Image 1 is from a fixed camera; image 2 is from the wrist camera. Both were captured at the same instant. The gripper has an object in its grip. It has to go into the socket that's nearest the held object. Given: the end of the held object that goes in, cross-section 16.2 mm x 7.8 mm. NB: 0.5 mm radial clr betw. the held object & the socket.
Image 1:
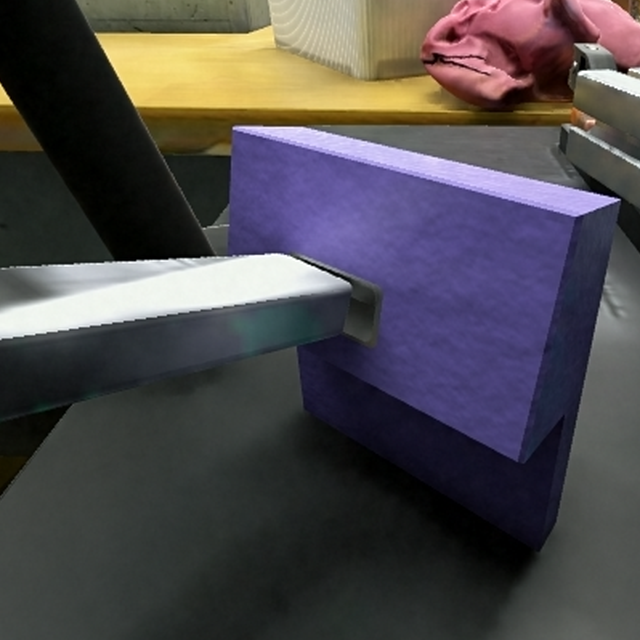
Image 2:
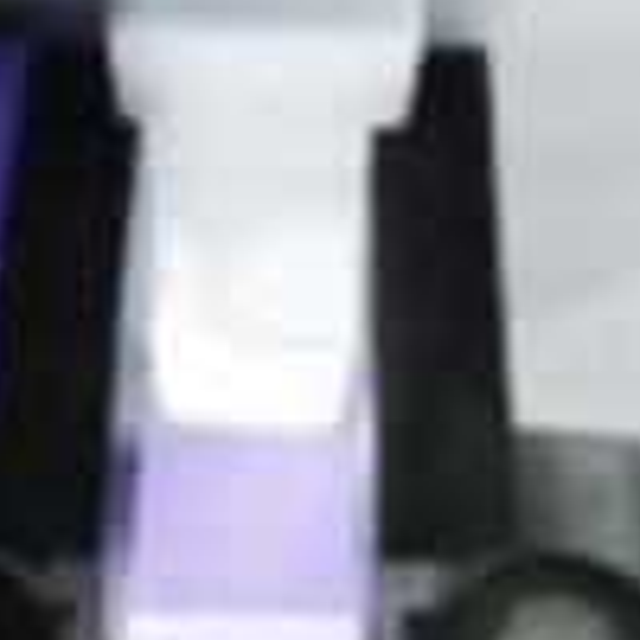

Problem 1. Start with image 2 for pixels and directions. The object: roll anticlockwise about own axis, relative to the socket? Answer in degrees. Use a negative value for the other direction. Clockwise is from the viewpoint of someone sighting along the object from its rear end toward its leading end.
-0.3
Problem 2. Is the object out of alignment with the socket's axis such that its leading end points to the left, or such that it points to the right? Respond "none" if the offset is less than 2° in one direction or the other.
none
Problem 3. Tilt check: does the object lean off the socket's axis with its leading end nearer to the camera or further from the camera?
further
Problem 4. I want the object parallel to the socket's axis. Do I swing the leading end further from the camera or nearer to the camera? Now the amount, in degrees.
nearer, 9.2°
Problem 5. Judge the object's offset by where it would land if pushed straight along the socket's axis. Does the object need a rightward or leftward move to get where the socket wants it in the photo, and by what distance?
Leftward, 2.4 mm
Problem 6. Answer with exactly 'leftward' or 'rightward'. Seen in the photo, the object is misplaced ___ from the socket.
rightward
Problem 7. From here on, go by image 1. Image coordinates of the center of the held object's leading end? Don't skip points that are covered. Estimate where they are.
(315, 291)
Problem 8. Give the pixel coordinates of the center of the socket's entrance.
(330, 297)
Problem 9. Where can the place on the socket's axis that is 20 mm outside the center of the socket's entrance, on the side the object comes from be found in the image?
(218, 337)
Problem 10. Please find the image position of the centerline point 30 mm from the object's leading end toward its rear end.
(126, 317)
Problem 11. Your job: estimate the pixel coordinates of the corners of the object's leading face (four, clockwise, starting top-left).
(283, 252), (359, 282), (348, 333), (274, 298)
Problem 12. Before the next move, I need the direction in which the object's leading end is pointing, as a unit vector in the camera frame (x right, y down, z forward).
[0.53, -0.03, 0.85]
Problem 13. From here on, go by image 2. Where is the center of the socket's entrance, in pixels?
(228, 375)
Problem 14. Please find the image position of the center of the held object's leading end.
(255, 378)
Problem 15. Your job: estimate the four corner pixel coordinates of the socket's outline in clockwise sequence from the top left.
(135, 326), (324, 331), (322, 425), (130, 421)
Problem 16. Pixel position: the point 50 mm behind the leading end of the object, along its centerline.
(262, 268)
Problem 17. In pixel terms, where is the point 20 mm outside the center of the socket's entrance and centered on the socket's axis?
(236, 299)
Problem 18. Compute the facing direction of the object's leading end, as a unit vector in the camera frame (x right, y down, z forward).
[-0.09, 0.37, 0.92]
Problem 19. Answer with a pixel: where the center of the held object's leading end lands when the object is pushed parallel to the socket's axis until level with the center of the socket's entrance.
(254, 381)
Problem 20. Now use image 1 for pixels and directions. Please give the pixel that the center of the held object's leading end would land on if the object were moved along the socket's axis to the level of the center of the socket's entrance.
(319, 289)
